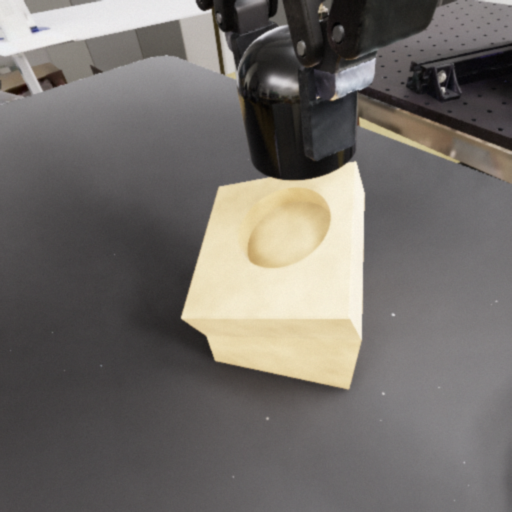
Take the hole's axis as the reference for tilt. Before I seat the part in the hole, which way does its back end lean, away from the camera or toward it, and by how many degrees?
Away from the camera, by 4 degrees.
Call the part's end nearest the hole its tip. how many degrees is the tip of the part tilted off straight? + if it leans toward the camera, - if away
+4°
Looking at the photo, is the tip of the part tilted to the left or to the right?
To the left.
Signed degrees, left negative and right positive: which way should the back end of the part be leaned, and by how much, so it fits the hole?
-15°
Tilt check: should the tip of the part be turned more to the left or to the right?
right
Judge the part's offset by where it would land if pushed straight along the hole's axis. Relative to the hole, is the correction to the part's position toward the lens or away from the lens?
Toward the lens
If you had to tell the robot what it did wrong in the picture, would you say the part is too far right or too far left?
I'd say it's too far right.
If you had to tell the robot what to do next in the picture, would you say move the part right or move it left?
I'd say move it left.
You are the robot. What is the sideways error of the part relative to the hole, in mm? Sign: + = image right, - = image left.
+27.5 mm
